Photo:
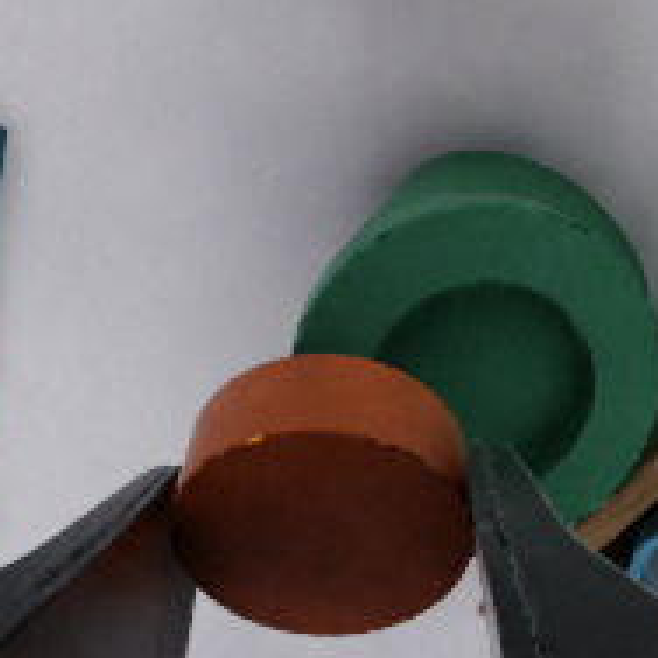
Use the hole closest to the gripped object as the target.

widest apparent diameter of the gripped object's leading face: 275 px
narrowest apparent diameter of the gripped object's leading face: 202 px
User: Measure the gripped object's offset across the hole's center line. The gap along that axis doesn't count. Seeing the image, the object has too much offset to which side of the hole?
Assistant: The left
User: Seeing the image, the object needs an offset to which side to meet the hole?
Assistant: The right
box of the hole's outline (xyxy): [365, 281, 595, 497]
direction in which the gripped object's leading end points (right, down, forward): [0.07, -0.37, 0.93]
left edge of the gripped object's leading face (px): [195, 476]
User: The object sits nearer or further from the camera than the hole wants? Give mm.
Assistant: Nearer, 5.6 mm.
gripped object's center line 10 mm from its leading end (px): [322, 517]
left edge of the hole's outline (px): [366, 416]
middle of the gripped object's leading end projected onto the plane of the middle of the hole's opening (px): [330, 389]
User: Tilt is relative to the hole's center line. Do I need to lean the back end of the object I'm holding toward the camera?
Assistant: Yes.
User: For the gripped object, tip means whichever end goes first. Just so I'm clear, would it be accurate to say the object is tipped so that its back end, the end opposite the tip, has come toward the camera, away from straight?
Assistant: No
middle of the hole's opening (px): [482, 394]
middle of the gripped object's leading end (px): [327, 464]
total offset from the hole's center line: 24.4 mm
